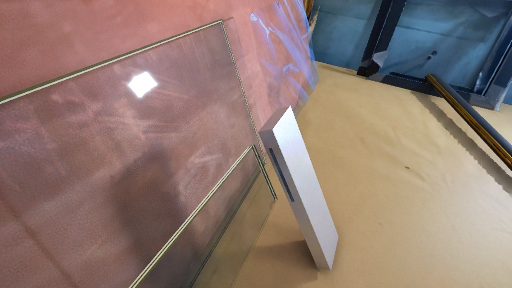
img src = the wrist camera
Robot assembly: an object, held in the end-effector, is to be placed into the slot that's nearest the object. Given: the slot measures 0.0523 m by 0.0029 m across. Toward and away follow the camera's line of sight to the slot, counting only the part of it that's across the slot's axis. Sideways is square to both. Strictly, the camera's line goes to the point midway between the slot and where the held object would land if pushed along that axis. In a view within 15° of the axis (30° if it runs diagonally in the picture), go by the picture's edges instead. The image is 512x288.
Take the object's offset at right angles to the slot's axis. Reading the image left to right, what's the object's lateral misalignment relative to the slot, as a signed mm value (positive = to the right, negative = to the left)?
-12.3 mm

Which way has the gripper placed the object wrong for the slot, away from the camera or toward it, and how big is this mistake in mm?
Toward the camera, 2.9 mm.

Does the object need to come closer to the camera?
No.
